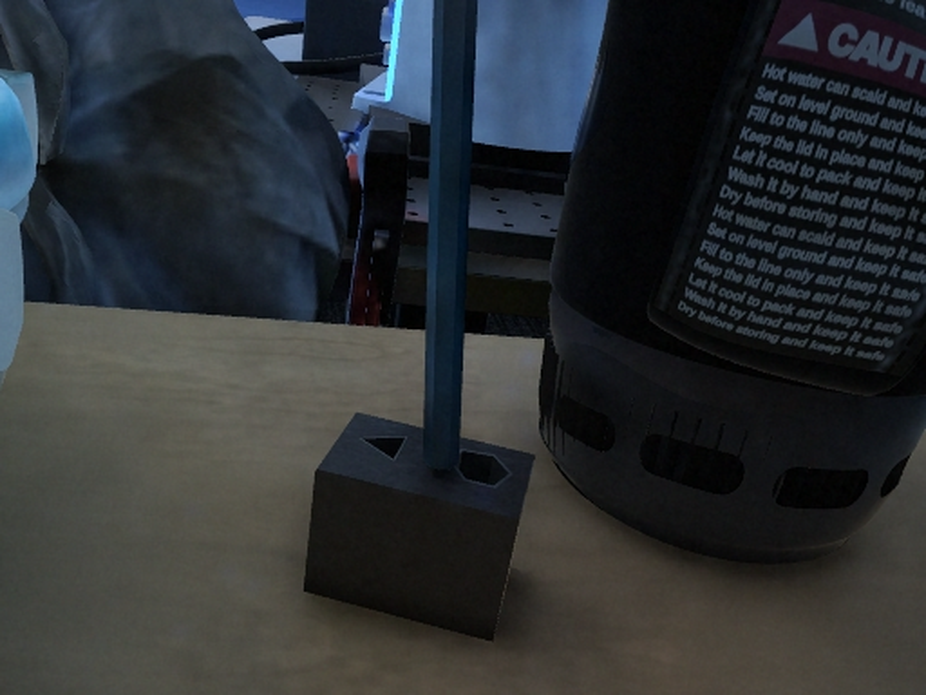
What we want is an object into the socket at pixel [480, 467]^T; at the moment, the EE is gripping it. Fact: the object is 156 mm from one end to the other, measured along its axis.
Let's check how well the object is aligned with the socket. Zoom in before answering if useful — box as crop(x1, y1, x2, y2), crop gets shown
crop(310, 280, 570, 540)
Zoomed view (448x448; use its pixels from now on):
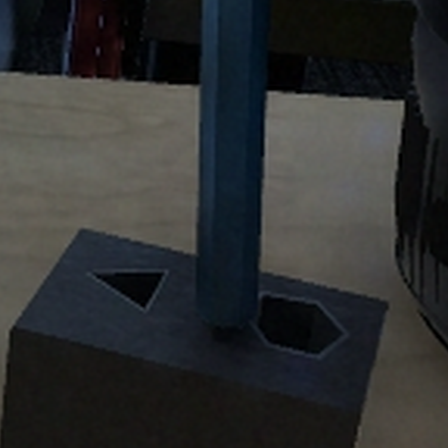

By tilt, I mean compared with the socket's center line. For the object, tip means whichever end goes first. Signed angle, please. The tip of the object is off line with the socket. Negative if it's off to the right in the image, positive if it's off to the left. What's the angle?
-7°

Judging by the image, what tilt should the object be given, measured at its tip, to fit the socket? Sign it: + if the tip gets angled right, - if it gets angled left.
-7°

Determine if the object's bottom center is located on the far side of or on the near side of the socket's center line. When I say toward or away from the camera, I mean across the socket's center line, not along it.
near side

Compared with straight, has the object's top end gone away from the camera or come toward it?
Away

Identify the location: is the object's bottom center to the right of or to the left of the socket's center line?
left

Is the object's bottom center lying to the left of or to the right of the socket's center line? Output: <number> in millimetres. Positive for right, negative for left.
-8

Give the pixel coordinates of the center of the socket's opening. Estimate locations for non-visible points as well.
(295, 323)

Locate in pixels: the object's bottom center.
(226, 317)

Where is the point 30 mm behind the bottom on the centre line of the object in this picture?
(234, 52)

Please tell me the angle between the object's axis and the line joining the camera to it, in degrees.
67 deg

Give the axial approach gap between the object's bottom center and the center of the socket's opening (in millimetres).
1 mm

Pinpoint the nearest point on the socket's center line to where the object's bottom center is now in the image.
(296, 316)

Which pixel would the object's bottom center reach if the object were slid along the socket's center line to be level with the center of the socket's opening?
(224, 325)

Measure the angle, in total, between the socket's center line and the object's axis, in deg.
12 deg
